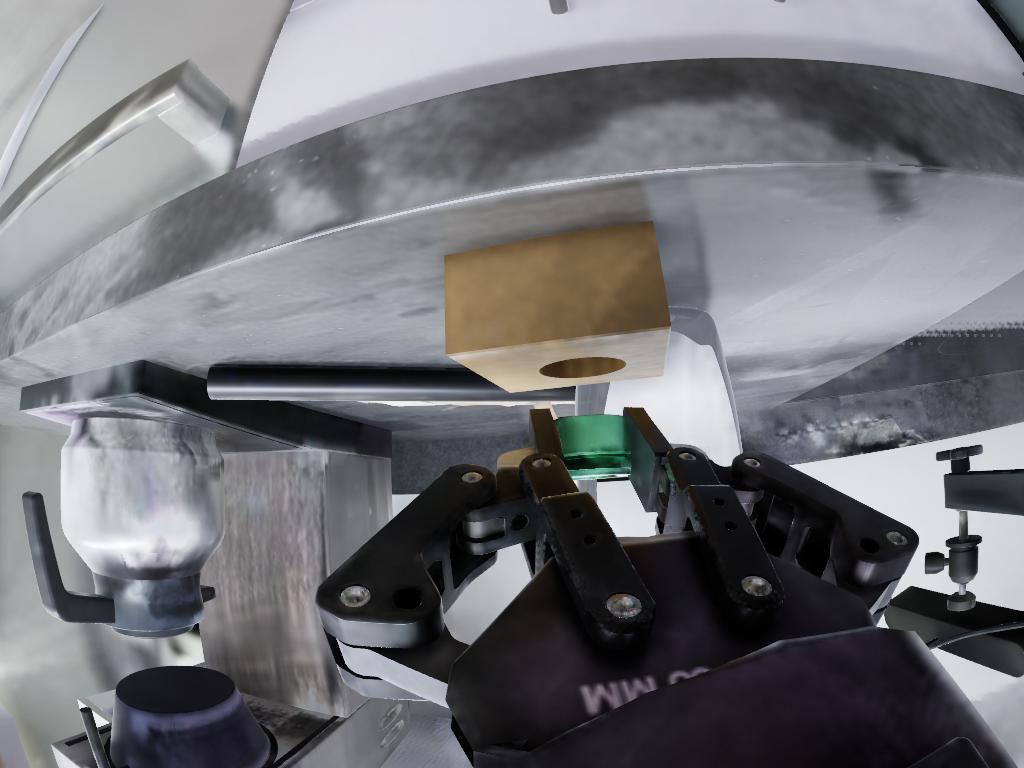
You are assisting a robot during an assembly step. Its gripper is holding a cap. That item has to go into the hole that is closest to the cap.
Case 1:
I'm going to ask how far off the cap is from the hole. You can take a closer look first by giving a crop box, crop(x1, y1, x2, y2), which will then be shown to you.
crop(460, 300, 680, 520)
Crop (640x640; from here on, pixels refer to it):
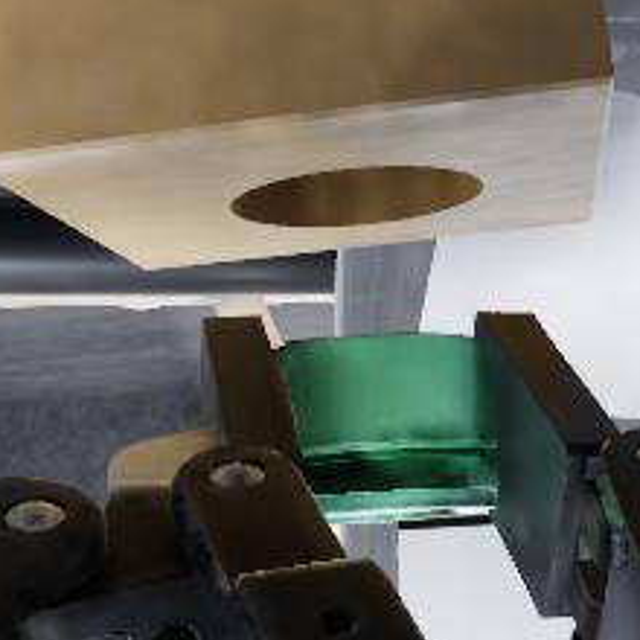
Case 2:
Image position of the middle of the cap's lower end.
(369, 354)
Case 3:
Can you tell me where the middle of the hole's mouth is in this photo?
(357, 199)
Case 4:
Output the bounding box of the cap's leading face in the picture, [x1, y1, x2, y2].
[246, 330, 492, 375]
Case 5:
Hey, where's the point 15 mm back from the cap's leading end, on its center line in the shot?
(376, 476)
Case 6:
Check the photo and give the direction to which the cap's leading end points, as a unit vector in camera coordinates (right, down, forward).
[-0.03, -0.97, 0.25]
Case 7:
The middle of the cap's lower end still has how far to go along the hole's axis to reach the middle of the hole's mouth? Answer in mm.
21 mm
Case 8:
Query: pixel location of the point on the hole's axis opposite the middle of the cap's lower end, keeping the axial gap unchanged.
(370, 359)
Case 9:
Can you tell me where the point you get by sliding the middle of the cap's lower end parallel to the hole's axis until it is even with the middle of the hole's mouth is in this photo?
(355, 190)
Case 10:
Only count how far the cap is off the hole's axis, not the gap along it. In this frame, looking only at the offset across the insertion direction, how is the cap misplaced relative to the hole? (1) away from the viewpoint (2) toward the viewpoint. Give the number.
2
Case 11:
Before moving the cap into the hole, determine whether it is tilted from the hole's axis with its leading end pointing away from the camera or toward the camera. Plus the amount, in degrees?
away, 3°
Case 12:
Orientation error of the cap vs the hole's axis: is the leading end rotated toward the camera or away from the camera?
away
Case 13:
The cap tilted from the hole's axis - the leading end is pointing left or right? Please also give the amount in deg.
right, 1°
